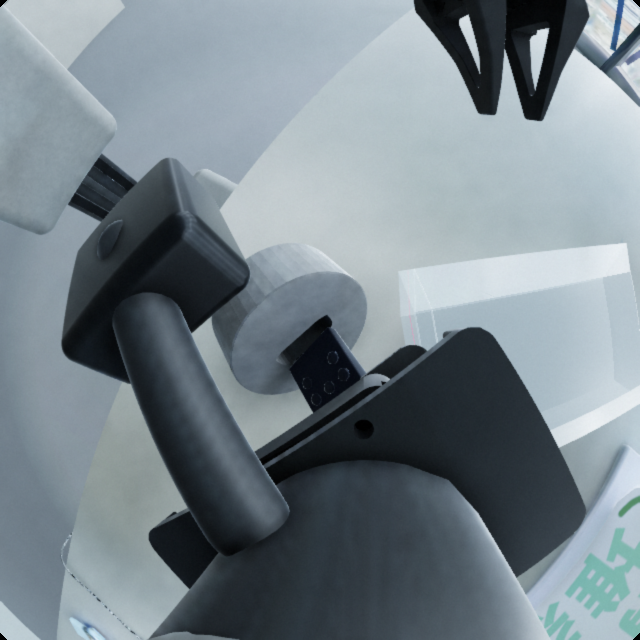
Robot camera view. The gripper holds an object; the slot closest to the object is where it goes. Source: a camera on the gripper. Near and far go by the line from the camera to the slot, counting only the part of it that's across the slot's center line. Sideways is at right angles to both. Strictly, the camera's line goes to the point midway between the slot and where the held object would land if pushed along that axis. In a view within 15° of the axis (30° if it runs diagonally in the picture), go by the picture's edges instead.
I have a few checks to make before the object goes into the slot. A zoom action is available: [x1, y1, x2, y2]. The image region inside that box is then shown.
[240, 300, 370, 430]
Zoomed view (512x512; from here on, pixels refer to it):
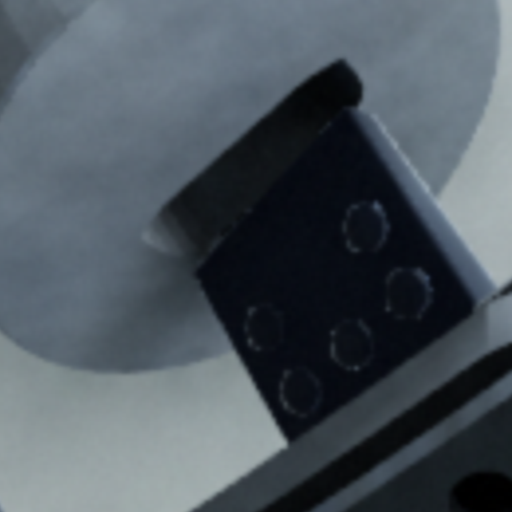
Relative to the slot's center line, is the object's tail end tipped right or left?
left
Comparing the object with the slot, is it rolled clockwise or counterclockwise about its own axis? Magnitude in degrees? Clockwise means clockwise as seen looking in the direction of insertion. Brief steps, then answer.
Across its leading end, its midline runs from (209, 270) to (364, 105)
Matched to the slot, that would run from (180, 265) to (388, 116)
So it's rolled about 23° counterclockwise
So: counterclockwise, 23 degrees
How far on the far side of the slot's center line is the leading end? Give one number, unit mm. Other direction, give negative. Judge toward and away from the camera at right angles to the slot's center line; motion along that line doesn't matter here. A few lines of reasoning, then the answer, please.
Leading end at (282, 192), slot at (256, 162)
Gap along the axis ≈ 4.9 mm
Pushed straight in, it lands at (266, 171)
Its miss has a component of 12.7 px to the far side
Scale that way ≈ 4.09 px/mm
Offset = 12.7 / 4.09 = 3.1 mm
So: +3.1
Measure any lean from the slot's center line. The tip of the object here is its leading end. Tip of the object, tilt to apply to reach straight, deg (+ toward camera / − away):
-10°
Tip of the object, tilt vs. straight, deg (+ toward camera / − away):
10°
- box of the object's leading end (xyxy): [191, 104, 370, 270]
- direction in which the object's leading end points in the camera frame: [-0.48, -0.73, 0.49]
